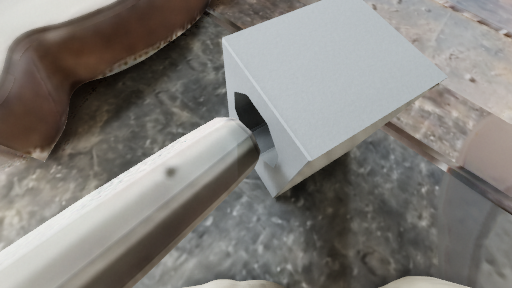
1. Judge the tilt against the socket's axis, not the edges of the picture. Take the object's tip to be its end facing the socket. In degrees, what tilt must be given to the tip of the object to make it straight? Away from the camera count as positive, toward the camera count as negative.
-16°
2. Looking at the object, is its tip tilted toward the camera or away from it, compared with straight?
away
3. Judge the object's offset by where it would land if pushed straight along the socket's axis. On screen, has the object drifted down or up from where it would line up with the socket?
Down
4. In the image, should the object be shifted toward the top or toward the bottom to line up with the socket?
Toward the top
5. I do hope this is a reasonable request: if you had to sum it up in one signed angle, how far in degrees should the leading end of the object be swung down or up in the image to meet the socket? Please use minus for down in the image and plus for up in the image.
-9°
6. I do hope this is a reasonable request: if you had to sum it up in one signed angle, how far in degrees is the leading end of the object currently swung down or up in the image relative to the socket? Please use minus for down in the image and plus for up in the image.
+9°
